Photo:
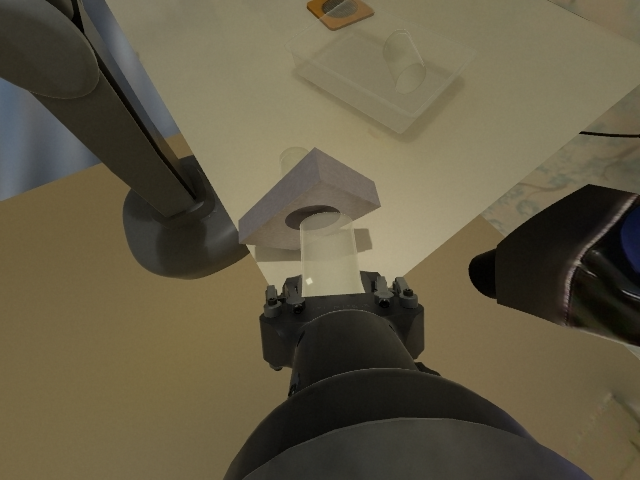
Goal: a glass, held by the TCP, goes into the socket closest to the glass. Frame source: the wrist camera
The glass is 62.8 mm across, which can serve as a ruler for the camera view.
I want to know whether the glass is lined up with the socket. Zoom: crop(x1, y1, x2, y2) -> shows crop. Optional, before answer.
crop(250, 170, 400, 320)
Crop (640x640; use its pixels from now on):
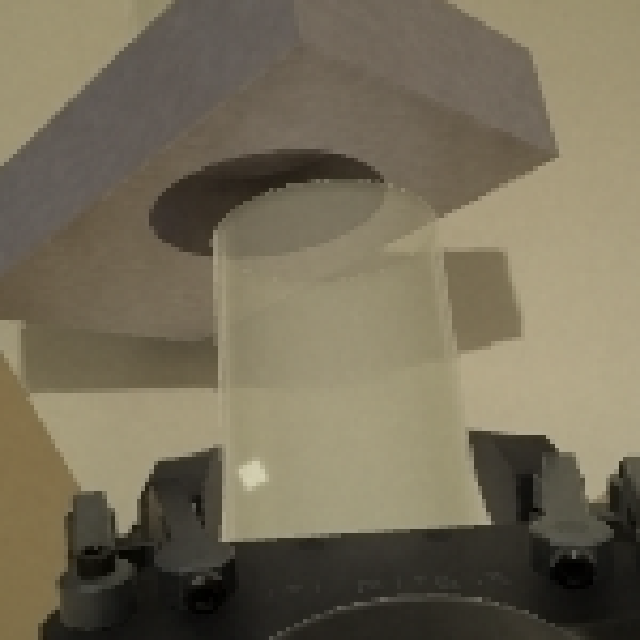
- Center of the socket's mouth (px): (268, 210)
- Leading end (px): (325, 237)
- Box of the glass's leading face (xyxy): [212, 178, 437, 283]
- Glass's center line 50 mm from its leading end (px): (340, 409)
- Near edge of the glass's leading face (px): (320, 179)
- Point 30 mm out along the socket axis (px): (284, 310)
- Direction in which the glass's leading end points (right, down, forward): [-0.07, -0.92, 0.39]
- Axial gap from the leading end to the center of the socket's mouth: 9.5 mm
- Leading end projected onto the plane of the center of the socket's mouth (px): (320, 206)
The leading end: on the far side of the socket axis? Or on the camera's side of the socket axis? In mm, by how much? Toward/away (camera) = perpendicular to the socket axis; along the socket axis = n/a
Hard to tell from this view: somewhere between 3.0 mm to the camera's side and 9.0 mm to the far side. I'd look again from closer, or from another side.
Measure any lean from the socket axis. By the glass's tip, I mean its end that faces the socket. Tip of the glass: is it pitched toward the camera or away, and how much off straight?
Away, 4°
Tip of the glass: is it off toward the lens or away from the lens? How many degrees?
Away from the lens, 4°
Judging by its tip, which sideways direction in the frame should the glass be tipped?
Left
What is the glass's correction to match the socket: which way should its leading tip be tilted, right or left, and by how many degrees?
Left, 4 degrees
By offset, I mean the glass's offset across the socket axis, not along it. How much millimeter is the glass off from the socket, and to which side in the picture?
14.4 mm to the right
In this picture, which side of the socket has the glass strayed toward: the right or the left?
It has strayed toward the right.
